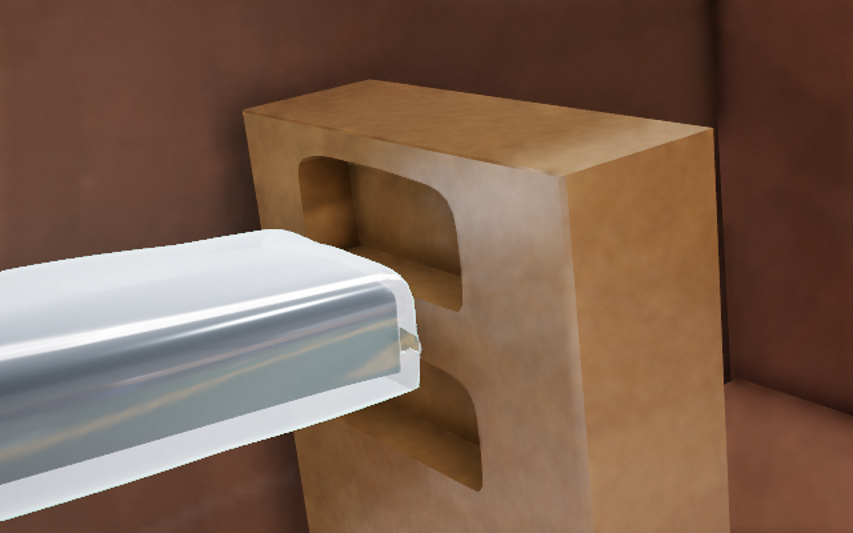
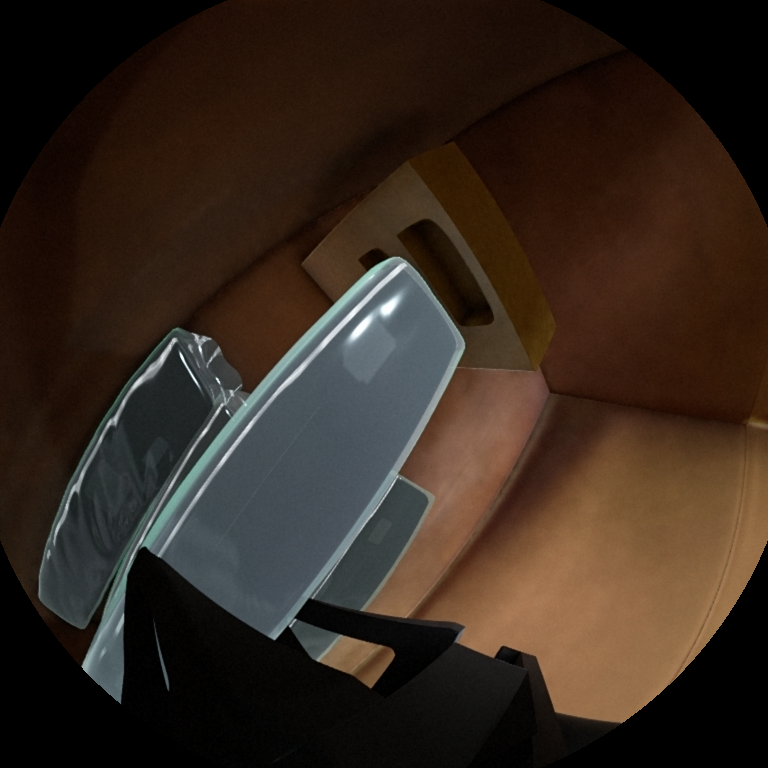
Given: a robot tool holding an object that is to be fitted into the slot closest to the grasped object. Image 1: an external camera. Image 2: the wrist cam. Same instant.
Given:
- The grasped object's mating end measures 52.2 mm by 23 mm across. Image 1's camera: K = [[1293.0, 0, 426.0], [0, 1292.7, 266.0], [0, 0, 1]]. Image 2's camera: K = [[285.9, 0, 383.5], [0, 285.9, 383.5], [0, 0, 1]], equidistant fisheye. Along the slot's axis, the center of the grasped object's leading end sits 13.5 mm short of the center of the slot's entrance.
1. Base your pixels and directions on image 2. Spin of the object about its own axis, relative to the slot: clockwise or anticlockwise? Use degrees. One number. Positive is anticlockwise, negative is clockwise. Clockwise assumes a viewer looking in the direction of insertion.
0
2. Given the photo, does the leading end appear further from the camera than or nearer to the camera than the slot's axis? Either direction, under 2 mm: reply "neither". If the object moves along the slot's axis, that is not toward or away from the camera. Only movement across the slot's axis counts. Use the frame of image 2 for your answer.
Further
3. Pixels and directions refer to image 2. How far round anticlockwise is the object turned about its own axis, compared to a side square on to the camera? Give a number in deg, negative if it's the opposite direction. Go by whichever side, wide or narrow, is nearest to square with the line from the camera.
-24
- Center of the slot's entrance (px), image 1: (373, 226)
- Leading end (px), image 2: (423, 308)
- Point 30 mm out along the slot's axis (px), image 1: (236, 269)
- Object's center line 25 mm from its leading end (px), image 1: (216, 333)
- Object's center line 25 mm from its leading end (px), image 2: (390, 349)
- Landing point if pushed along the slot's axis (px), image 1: (394, 279)
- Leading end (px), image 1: (335, 300)
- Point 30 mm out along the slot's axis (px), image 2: (408, 322)
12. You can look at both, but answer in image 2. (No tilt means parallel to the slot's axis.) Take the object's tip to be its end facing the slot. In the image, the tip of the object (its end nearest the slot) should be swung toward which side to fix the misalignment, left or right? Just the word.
right
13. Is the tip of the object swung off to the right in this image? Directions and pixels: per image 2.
No.
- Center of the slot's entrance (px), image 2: (449, 277)
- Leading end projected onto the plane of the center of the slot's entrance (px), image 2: (439, 290)
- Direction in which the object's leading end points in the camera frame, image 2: [0.56, -0.75, 0.35]
